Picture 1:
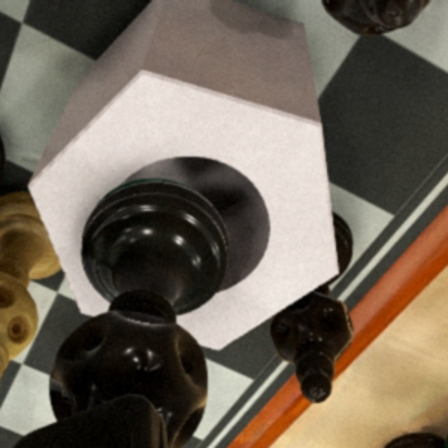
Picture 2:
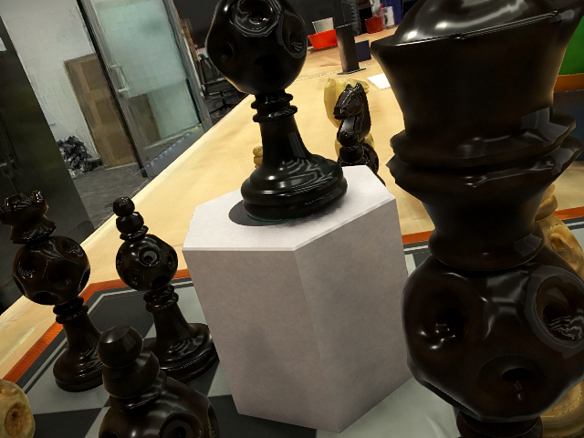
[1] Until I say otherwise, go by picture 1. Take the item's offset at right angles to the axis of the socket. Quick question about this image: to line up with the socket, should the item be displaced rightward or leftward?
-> It should be displaced rightward.

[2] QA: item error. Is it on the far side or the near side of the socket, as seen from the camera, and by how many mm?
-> Far side, 3.0 mm

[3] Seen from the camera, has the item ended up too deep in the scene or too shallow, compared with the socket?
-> Too deep

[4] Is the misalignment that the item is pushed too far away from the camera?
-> Yes
